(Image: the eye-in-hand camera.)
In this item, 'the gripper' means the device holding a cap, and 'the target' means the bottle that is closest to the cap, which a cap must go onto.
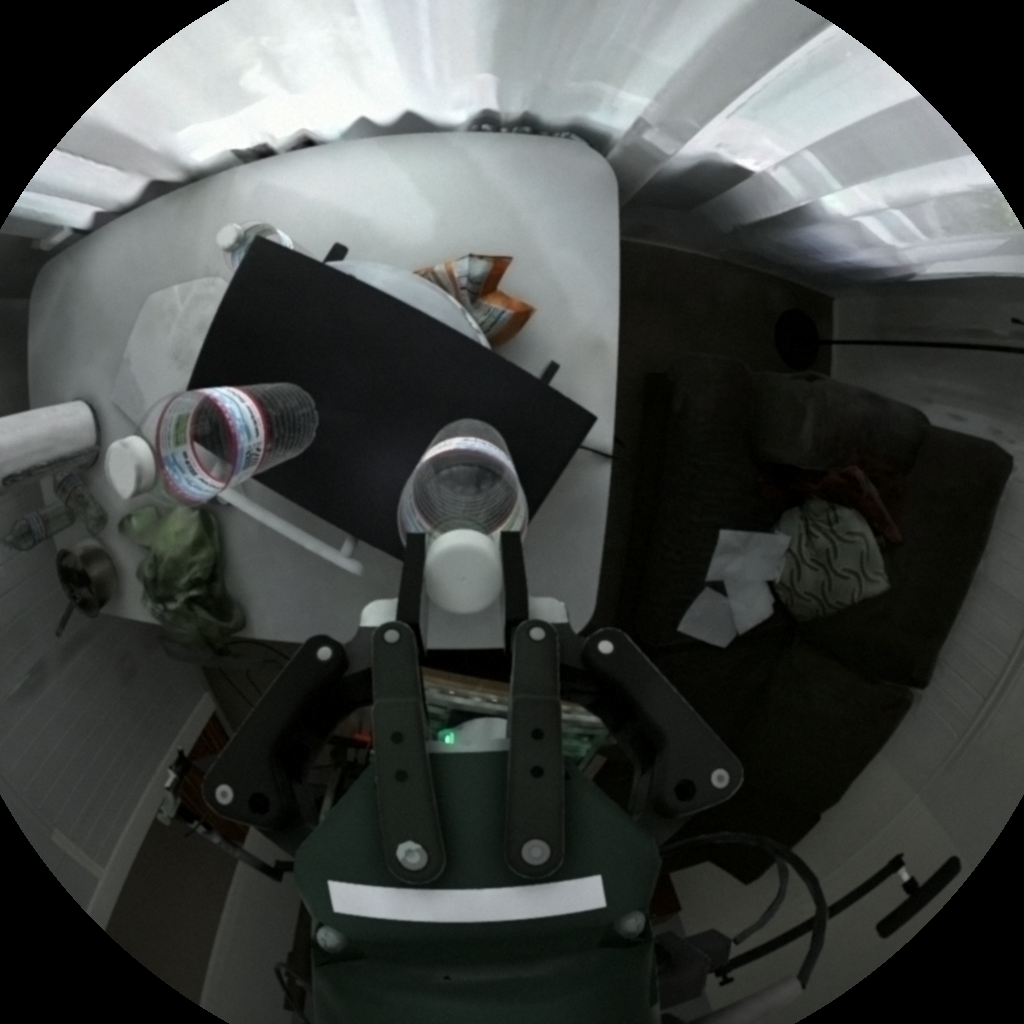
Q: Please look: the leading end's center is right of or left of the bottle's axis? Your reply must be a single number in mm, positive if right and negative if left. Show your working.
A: Leading end at (463, 566), bottle at (459, 549)
Gap along the axis ≈ 17.4 mm
Pushed straight on, it lands at (464, 546)
Its miss has a component of 5.3 px right
Scale that way ≈ 2.55 px/mm
Offset = 5.3 / 2.55 = 2.1 mm
So: 2.1
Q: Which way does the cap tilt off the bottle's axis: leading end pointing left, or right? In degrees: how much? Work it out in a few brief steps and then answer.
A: Leading end at (463, 566)
10 mm back along its center line: (463, 579)
If it were straight, that would be at (463, 580)
The difference has a component of 0.3 px right
At about 3.03 px/mm, that's 0.3 / 3.03 = 0.1 mm
Its tail end leans asin(0.1 / 10) = 1° that way, so its leading end points left
So: 1 deg left
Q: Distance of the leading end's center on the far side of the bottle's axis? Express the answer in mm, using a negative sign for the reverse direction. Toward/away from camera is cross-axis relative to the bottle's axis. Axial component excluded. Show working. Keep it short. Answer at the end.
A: Leading end at (463, 566), bottle at (459, 549)
Gap along the axis ≈ 17.4 mm
Pushed straight on, it lands at (464, 546)
Its miss has a component of 4.0 px closer to the camera
Scale that way ≈ 2.32 px/mm
Offset = 4.0 / 2.32 = 1.7 mm
So: -1.7
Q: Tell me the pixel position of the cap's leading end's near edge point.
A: (466, 529)
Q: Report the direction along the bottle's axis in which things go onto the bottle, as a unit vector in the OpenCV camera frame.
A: [-0.09, -0.33, 0.94]
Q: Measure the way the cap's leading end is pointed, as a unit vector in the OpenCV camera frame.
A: [-0.10, -0.30, 0.95]
